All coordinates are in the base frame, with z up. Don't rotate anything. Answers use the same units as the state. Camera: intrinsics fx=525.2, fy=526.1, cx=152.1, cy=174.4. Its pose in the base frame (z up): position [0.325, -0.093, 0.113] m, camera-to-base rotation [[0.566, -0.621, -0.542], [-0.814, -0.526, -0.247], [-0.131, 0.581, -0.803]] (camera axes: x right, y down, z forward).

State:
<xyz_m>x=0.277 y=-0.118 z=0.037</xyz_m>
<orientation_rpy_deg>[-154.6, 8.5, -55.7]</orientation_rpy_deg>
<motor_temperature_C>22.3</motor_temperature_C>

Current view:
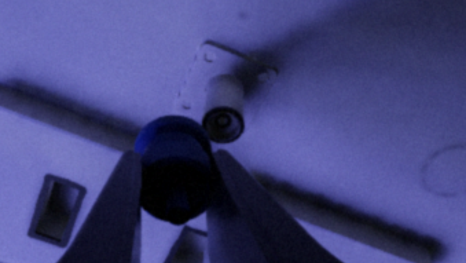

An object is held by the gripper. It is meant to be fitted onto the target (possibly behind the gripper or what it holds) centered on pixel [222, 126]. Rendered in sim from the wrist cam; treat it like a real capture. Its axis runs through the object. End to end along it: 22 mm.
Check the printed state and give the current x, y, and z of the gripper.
x=0.277 y=-0.118 z=0.037
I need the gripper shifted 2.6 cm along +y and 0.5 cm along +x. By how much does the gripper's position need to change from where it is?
x=0.005 y=0.026 z=0.000
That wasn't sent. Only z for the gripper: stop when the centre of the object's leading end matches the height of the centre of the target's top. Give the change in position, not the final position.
x=0.000 y=0.000 z=-0.006
